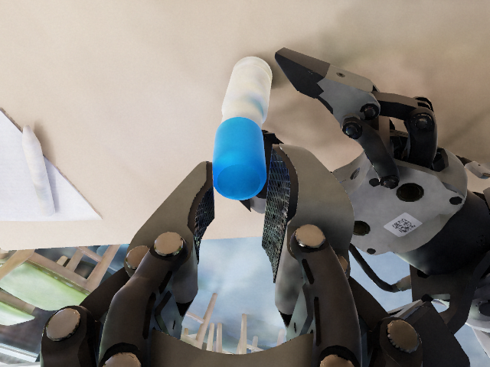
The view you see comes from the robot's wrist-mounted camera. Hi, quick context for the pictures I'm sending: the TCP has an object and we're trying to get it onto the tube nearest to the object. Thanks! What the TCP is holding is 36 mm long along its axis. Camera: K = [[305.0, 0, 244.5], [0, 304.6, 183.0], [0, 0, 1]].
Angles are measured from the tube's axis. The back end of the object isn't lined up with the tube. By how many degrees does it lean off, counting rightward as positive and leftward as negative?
+6°

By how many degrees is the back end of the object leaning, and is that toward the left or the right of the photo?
6°, toward the right.

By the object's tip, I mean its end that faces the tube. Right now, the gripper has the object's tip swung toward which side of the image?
Left

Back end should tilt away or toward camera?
away

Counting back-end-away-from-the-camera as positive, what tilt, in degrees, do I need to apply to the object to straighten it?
10 degrees
